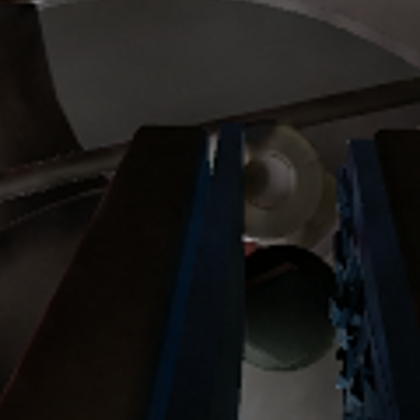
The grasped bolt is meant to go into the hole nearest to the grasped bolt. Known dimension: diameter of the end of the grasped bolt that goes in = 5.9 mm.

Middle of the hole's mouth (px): (266, 180)
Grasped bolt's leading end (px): (247, 264)
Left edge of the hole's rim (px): (240, 180)
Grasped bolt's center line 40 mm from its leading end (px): (289, 319)
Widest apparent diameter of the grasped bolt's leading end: 48 px
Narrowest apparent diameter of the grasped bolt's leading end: 47 px
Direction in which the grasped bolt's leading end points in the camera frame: [-0.16, -0.16, 0.97]
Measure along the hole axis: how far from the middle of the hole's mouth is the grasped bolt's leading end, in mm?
Hard to tell when looking along the axis: roughly 0 to 7 mm. A look from the side would help.
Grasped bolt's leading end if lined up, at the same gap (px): (268, 180)
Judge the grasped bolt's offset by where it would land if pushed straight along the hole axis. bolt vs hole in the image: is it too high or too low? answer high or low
low
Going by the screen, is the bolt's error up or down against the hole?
The error is down on the screen.
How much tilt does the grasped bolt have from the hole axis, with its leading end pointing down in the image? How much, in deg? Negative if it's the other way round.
-1.7
